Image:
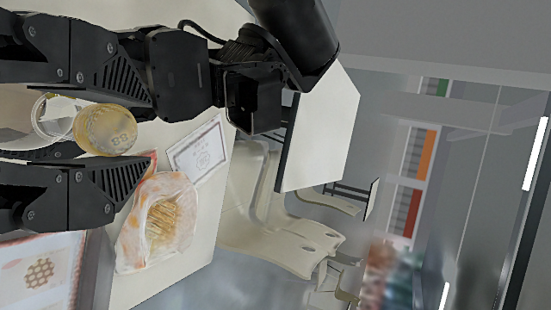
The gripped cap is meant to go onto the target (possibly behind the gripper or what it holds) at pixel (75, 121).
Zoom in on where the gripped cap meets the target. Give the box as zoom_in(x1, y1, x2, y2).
zoom_in(20, 70, 130, 180)
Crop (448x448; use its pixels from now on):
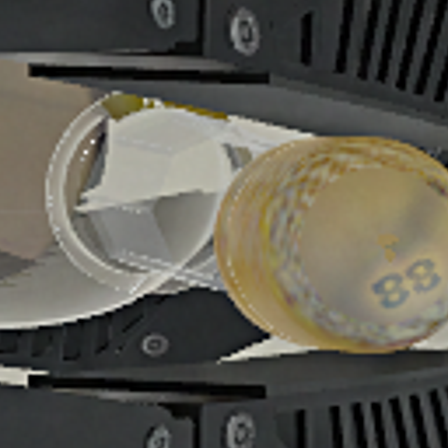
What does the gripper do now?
Tilt the gripped cap's tail end 4.5° toward the bottom of the picture and 17.4° further from the camera, pivoting on its leading end. Move the gripped cap 2 mm toward the top of the picture and 3 mm nearer to the camera. Then slide it straight on.
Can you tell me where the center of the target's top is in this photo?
[226, 208]
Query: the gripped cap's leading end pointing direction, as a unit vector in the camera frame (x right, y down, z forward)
[-0.78, -0.07, 0.62]
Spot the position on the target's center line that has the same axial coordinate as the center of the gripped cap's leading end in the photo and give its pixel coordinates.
[311, 226]
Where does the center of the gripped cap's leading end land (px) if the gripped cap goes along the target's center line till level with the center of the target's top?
[244, 224]
